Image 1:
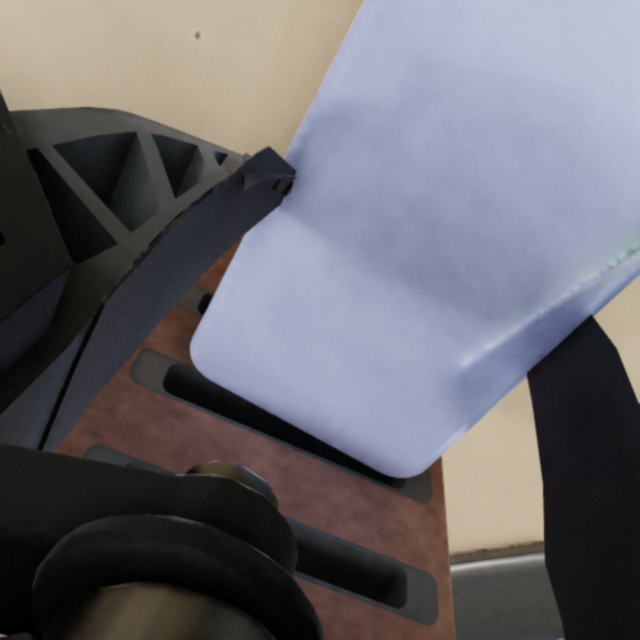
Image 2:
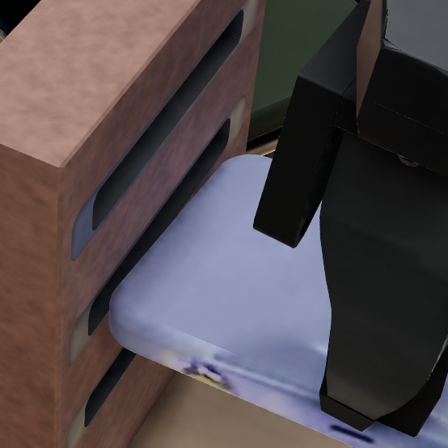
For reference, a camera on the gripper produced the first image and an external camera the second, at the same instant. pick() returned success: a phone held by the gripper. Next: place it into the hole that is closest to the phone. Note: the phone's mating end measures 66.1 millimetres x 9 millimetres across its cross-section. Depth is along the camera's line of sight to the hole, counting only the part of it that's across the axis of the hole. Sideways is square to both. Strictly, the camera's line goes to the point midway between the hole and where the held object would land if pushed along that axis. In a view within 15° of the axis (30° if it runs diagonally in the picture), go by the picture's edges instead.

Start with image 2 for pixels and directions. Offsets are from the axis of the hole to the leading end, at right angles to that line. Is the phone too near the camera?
No

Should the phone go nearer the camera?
Yes

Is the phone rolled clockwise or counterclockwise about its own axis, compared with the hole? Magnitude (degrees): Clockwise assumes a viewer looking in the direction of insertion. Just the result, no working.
clockwise, 6°

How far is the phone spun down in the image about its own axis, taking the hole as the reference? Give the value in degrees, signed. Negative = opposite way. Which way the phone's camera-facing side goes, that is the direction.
-6

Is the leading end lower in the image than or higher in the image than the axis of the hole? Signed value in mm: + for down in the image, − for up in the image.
2.4

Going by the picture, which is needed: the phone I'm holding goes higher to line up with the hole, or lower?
higher

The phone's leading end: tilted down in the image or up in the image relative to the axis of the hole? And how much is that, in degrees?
down, 1°

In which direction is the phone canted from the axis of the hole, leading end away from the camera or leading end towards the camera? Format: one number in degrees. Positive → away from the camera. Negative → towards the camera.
3

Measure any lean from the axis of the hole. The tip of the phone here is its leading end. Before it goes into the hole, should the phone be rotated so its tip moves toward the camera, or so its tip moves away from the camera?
It should be rotated so its tip moves toward the camera.

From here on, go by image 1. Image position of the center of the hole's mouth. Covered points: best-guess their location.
(290,428)

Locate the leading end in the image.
(298,418)

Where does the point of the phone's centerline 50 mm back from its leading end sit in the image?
(404,282)

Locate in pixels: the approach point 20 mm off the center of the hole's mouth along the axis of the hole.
(326,377)

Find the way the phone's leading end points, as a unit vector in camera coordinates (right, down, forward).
[-0.45, 0.66, 0.60]

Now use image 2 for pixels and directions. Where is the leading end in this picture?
(168,233)

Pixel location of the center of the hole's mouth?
(163,220)

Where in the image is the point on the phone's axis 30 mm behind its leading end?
(295,283)

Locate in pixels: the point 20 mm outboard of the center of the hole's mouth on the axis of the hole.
(247,255)

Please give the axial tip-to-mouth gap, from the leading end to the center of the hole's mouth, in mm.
1.8 mm

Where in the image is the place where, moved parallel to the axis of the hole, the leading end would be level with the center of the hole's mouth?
(160,230)

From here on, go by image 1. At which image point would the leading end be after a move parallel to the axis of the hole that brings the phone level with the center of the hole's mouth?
(295,423)
